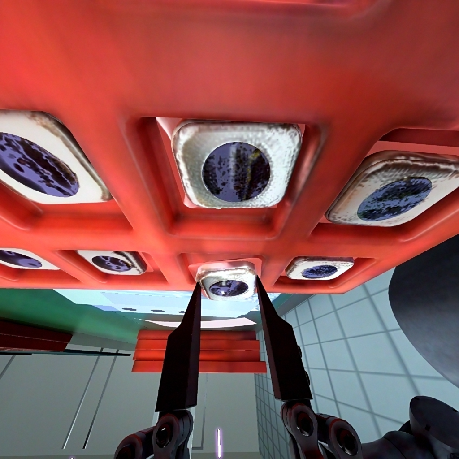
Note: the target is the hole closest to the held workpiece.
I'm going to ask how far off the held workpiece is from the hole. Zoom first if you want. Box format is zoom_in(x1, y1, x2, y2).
zoom_in(140, 160, 320, 340)
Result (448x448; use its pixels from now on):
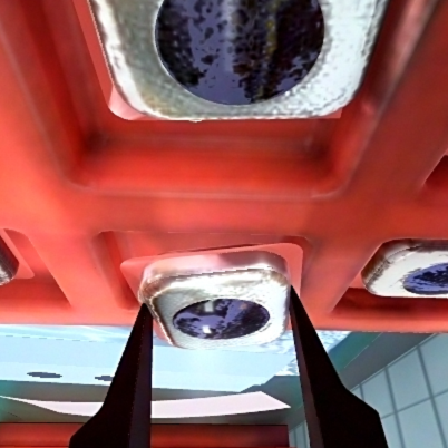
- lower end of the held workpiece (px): [219, 286]
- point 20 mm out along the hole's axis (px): [200, 348]
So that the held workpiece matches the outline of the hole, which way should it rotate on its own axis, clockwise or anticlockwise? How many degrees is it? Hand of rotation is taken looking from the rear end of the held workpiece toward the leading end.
clockwise, 9°
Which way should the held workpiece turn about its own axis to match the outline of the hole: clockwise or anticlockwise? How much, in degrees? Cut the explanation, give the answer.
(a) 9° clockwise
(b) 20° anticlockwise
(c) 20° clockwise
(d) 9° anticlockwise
a
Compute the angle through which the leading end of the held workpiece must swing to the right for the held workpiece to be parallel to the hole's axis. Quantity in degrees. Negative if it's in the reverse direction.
3
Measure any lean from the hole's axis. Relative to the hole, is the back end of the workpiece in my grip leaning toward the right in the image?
Yes
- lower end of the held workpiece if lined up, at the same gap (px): [202, 298]
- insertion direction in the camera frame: [0.01, -0.78, 0.62]
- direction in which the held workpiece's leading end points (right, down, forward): [-0.05, -0.73, 0.68]
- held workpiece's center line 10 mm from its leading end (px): [221, 320]
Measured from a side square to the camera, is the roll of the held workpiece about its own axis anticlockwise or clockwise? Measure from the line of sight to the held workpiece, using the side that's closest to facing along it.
anticlockwise
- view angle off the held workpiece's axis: 62°
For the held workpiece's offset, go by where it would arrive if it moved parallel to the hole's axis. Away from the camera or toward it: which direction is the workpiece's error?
Toward the camera.
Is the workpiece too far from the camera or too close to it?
Too close to the camera, by 9.2 mm.
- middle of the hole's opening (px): [203, 281]
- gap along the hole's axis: 5.6 mm
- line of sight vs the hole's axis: 66°
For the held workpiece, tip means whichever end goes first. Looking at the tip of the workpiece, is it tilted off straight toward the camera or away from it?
Away
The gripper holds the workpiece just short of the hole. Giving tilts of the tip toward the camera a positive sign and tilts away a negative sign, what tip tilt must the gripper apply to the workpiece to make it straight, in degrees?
+5°
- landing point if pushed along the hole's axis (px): [219, 268]
